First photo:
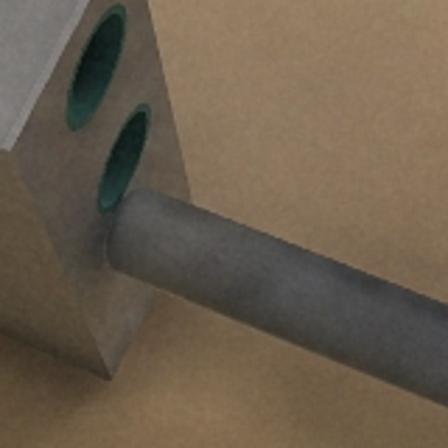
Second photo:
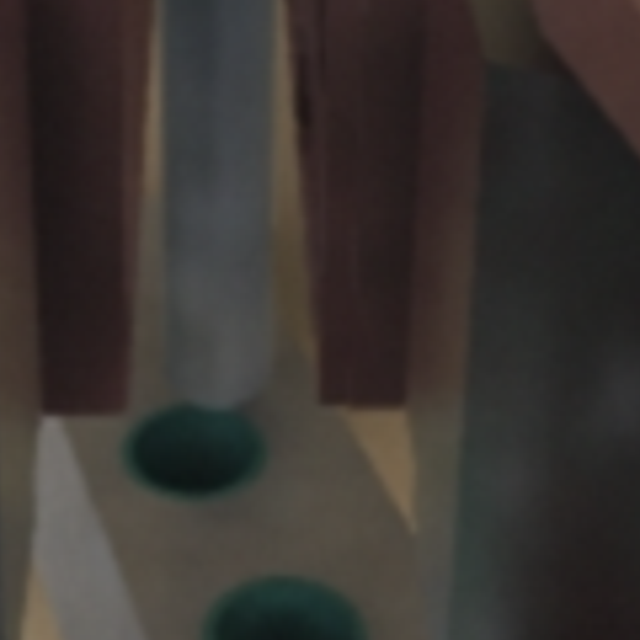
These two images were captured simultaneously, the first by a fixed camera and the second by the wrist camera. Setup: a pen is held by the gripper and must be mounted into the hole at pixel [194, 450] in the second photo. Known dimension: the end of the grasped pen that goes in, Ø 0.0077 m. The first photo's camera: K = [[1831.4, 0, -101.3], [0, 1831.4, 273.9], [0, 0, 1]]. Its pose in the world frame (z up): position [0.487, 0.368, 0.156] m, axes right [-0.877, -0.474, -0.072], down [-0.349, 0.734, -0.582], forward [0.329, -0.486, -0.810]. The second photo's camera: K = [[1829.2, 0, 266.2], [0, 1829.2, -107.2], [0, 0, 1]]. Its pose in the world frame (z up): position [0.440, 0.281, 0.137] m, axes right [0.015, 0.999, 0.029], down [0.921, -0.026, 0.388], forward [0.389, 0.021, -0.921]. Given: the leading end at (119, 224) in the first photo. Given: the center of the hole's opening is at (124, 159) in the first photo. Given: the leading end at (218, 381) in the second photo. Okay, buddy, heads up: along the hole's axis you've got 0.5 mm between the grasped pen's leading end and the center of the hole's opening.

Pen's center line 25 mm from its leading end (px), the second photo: (218, 71)
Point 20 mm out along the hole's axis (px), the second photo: (197, 199)
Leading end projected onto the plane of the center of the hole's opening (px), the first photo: (113, 222)
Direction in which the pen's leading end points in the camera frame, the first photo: [-0.86, -0.37, 0.34]
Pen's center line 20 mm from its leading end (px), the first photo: (340, 313)

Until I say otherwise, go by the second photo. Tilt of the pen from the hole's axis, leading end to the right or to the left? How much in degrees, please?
Right, 1°

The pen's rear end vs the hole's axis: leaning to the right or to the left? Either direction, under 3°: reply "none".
none

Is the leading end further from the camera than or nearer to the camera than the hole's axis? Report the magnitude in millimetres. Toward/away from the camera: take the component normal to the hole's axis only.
Further, 6.8 mm
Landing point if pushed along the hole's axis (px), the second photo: (217, 387)
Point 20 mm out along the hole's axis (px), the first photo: (352, 249)
